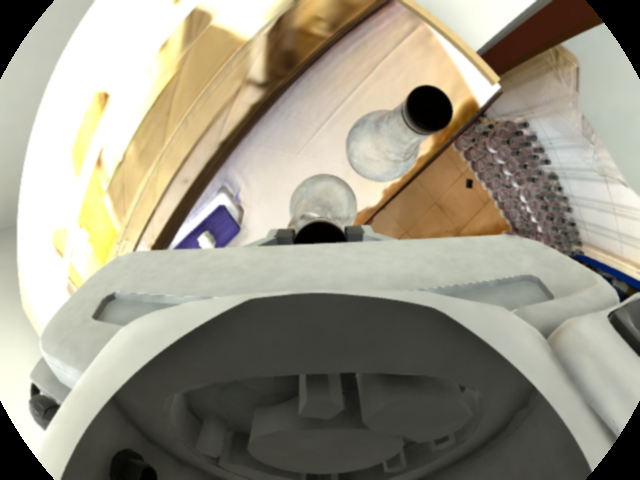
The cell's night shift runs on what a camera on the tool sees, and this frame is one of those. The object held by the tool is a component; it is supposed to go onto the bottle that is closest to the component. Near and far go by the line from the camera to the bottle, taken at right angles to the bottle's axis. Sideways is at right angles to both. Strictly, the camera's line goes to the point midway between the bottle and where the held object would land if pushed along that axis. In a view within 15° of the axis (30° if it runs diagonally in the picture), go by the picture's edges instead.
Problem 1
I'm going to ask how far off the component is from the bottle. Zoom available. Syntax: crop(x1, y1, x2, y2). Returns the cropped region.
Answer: crop(260, 180, 380, 300)
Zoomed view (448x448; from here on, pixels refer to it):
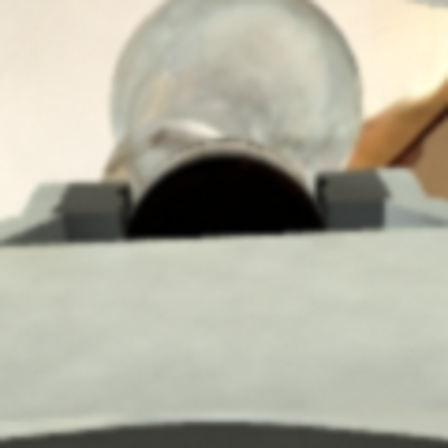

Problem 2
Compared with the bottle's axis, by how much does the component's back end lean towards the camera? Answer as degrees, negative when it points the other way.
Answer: 2

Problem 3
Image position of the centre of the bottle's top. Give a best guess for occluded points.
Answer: (165, 211)

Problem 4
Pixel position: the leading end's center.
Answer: (225, 230)

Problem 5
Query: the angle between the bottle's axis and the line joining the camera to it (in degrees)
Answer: 16°

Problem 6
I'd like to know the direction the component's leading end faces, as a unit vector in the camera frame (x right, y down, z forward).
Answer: [-0.01, -0.24, 0.97]

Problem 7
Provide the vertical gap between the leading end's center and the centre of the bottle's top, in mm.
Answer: 5.3 mm

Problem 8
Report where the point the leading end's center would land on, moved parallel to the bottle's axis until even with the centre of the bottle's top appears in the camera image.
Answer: (228, 222)

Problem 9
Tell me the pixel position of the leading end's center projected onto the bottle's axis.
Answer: (160, 219)
